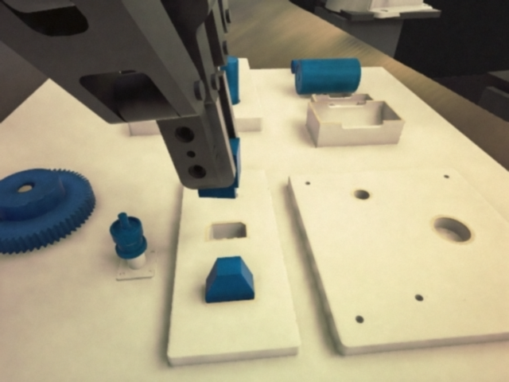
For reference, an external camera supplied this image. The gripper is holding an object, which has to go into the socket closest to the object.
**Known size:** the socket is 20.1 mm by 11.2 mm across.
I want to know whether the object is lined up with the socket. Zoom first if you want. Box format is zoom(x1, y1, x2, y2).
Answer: zoom(160, 170, 260, 270)
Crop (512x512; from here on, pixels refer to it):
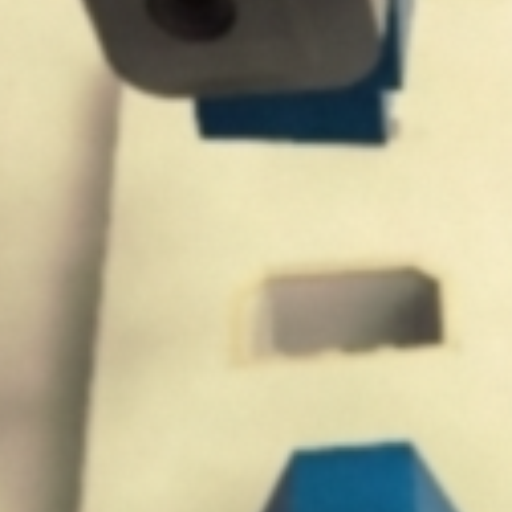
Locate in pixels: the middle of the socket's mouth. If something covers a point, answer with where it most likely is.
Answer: [341, 309]
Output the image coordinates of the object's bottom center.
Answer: [298, 112]
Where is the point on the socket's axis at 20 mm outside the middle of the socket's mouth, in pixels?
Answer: [333, 158]
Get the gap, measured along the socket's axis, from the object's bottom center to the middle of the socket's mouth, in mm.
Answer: 27 mm
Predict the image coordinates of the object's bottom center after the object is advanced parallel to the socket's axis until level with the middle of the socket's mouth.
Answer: [313, 325]
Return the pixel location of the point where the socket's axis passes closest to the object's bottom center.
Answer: [330, 97]
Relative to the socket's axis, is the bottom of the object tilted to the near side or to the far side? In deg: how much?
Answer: Far side, 4°
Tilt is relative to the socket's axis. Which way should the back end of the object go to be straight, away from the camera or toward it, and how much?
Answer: Away from the camera, 4 degrees.
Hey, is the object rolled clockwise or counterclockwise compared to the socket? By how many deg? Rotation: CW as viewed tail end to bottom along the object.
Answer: Clockwise, 10°
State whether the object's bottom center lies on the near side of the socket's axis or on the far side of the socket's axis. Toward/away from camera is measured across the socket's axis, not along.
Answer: Near side
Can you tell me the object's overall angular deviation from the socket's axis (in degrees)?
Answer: 4°
